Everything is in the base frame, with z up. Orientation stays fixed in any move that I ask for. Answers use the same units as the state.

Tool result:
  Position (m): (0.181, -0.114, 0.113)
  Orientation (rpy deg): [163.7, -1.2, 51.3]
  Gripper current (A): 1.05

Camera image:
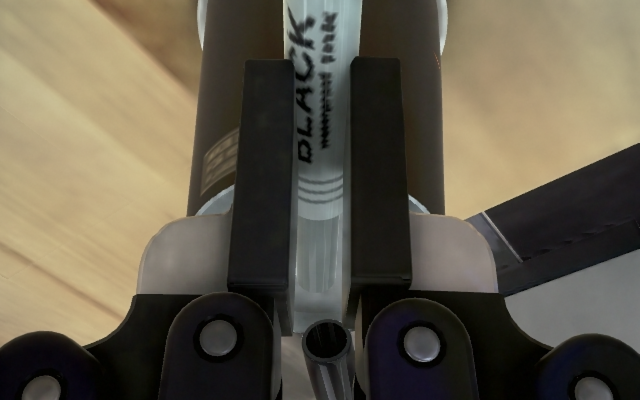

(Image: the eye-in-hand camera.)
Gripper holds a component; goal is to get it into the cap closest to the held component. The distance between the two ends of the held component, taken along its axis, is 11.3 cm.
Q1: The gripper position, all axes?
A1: (0.181, -0.114, 0.113)
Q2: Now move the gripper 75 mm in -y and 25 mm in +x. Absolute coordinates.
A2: (0.206, -0.189, 0.113)
